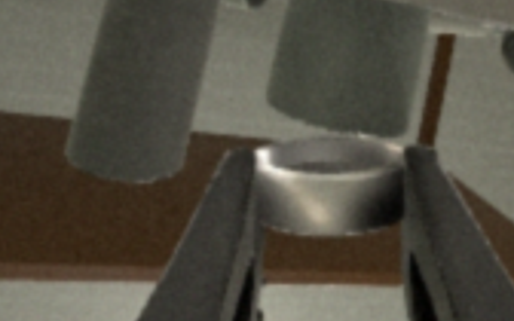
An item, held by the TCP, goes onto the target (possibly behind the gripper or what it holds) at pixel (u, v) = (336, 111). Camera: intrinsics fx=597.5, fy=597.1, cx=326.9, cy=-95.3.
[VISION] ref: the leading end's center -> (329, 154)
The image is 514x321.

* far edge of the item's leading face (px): (334, 135)
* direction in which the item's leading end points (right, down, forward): [-0.01, -0.99, 0.15]
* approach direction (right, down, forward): [0.22, -0.97, 0.09]
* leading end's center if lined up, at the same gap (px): (329, 140)
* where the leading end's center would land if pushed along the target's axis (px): (336, 122)

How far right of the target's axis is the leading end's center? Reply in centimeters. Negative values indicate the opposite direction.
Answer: 0.04

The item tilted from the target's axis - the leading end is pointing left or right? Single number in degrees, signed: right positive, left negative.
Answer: -13.1

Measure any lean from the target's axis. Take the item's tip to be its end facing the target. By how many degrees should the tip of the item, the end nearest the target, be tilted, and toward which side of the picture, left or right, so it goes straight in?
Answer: 13.1° to the right

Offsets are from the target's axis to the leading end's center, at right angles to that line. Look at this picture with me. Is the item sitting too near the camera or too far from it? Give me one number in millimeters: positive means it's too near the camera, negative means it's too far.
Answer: +7.4 mm

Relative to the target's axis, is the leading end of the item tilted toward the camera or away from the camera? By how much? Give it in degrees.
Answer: away, 2.8°
